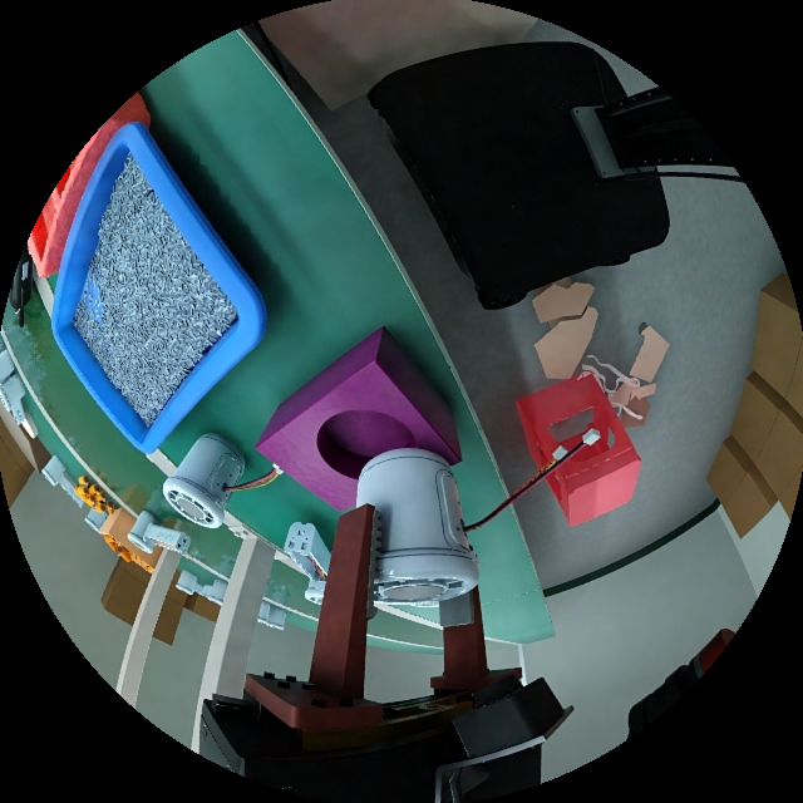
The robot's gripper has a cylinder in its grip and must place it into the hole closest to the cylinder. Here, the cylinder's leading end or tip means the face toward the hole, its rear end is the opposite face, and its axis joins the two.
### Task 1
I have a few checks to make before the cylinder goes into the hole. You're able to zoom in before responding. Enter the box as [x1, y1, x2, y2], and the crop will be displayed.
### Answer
[240, 320, 570, 650]
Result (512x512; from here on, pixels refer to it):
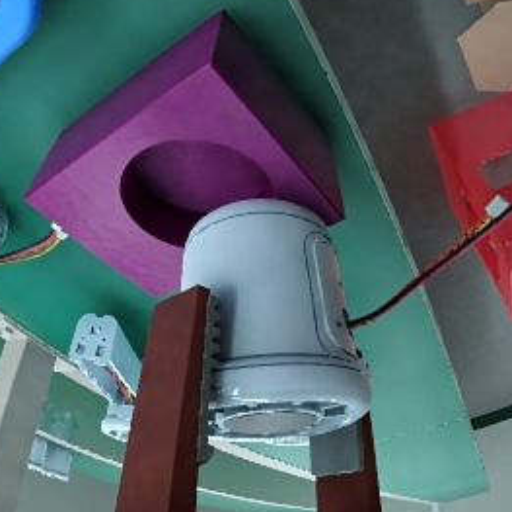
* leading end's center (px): (258, 242)
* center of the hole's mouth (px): (196, 201)
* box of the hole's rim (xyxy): [119, 139, 275, 250]
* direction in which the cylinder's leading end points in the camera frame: [-0.04, -0.61, 0.79]
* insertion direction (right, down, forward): [0.03, -0.58, 0.82]
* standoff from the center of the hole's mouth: 4.1 mm
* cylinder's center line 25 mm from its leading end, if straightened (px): (257, 303)
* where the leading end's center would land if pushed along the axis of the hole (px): (258, 234)
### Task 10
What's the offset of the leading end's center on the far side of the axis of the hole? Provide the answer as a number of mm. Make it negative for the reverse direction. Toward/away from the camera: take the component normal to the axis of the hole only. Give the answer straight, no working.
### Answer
13.7
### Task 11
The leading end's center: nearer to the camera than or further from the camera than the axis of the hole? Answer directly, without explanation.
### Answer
further
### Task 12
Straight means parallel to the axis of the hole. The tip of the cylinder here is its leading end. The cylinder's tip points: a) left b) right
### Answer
a
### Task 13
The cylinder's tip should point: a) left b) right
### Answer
b
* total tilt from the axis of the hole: 5°
